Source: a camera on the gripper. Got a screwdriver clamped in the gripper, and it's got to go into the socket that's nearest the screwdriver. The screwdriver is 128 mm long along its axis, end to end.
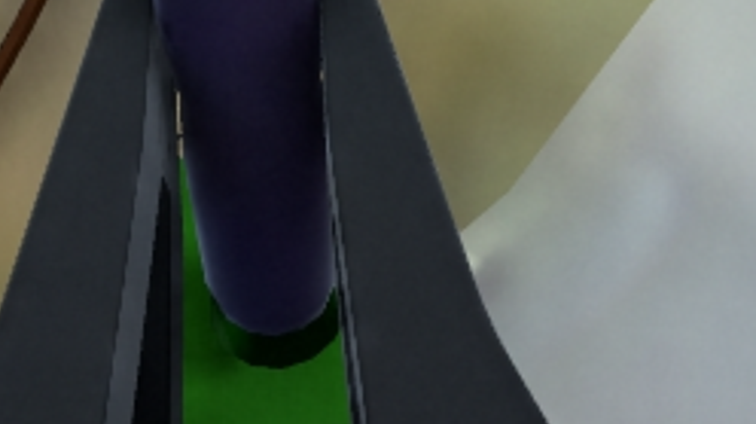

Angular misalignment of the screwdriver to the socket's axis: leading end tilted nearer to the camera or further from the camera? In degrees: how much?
nearer, 4 deg

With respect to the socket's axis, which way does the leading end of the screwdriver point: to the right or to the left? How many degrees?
left, 6 deg

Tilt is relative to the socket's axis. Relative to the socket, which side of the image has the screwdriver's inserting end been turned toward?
Left

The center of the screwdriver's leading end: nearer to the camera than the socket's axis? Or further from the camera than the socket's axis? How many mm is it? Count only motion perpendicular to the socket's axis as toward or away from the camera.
nearer, 0.2 mm

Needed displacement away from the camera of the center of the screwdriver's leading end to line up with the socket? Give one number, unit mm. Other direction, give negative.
0.2
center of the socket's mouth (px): [277, 302]
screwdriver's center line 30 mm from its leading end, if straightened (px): [221, 129]
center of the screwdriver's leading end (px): [273, 290]
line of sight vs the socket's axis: 27 deg
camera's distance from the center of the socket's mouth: 14.7 cm
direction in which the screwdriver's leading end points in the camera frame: [0.11, 0.63, 0.77]
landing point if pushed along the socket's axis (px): [278, 304]
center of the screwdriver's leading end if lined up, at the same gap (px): [272, 288]
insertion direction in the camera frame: [0.20, 0.55, 0.81]
